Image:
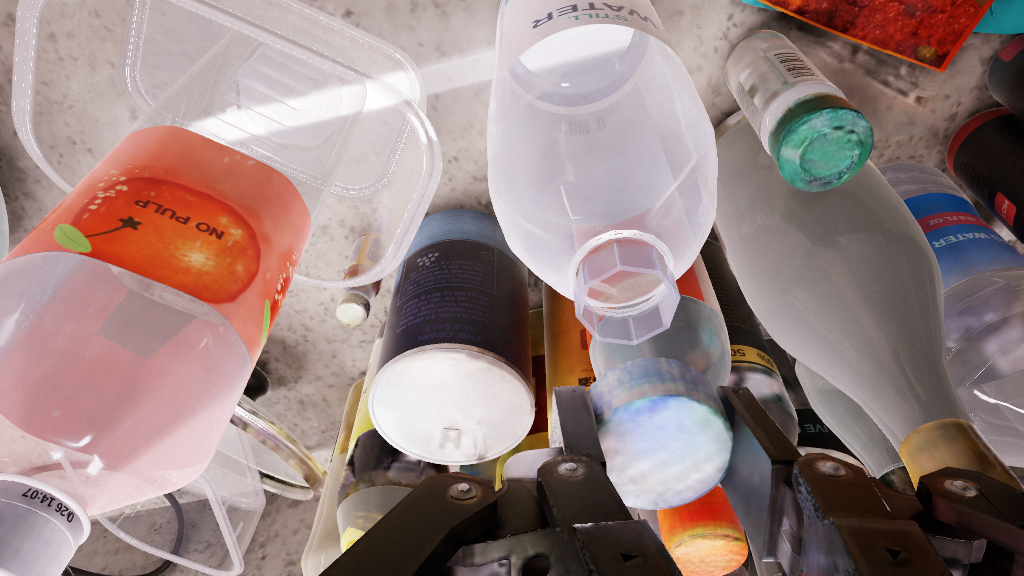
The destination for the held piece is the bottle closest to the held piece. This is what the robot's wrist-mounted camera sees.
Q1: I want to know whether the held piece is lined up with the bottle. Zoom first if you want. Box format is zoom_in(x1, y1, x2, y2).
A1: zoom_in(450, 230, 770, 550)
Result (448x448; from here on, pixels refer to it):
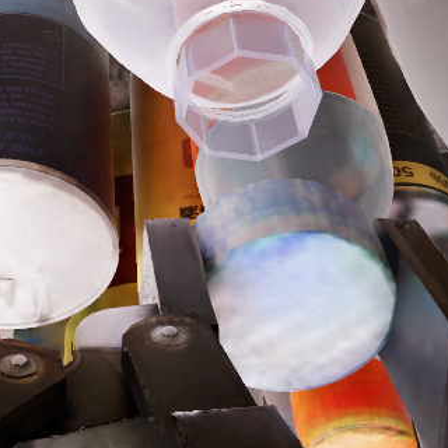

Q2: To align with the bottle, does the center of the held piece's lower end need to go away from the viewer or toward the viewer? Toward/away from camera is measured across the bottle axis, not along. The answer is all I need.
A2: toward

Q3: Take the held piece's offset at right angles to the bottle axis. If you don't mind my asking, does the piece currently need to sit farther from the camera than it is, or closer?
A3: closer

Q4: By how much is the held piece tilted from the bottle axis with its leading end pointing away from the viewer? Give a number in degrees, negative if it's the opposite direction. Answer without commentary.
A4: 10

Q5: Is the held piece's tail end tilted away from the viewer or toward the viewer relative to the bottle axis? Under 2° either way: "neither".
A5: toward

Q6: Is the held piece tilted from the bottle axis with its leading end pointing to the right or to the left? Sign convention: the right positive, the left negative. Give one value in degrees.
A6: -3

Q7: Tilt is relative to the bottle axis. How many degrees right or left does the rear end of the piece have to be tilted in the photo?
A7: 3° left.

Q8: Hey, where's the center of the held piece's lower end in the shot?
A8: (277, 260)

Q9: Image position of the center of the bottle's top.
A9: (248, 107)

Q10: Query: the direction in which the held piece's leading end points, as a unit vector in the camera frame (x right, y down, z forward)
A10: [0.00, -0.46, 0.89]

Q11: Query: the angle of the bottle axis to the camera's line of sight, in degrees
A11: 39

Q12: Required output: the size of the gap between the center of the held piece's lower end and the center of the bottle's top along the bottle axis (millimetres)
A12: 33

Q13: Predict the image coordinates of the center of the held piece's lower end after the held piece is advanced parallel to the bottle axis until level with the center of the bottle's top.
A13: (252, 132)

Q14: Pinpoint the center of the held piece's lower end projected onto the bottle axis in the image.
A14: (273, 234)
